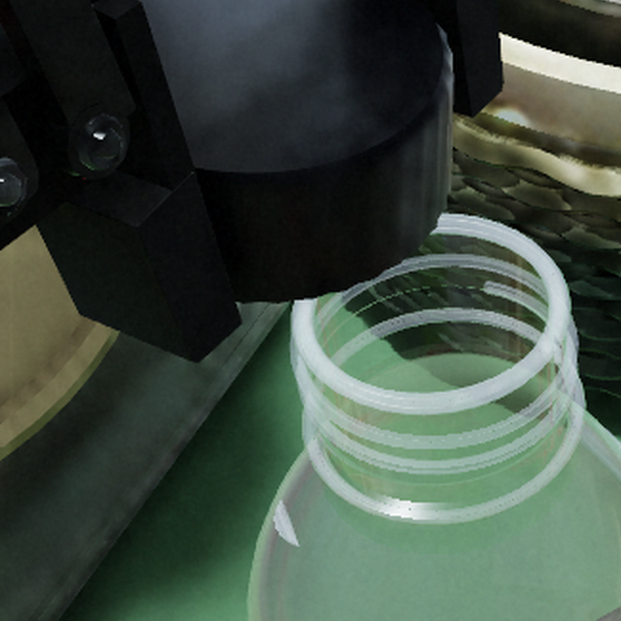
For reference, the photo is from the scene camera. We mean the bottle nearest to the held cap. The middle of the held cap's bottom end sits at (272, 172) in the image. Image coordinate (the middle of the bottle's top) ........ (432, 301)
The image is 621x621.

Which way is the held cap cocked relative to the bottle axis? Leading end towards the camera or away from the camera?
Away
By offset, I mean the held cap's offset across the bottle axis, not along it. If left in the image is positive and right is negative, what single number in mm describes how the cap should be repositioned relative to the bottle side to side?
-15.6 mm
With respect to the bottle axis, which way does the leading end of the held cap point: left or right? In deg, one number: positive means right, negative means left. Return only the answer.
-5
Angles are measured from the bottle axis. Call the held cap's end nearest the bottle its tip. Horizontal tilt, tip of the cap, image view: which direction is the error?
Left
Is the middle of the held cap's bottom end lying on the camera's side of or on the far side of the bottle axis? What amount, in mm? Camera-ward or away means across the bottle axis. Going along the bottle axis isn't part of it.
8.0 mm to the far side
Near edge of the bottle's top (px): (454, 403)
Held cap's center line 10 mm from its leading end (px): (264, 104)
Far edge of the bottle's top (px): (412, 211)
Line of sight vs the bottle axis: 45°
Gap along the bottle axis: 16.6 mm
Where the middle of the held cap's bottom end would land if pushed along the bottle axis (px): (295, 276)
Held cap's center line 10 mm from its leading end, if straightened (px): (256, 101)
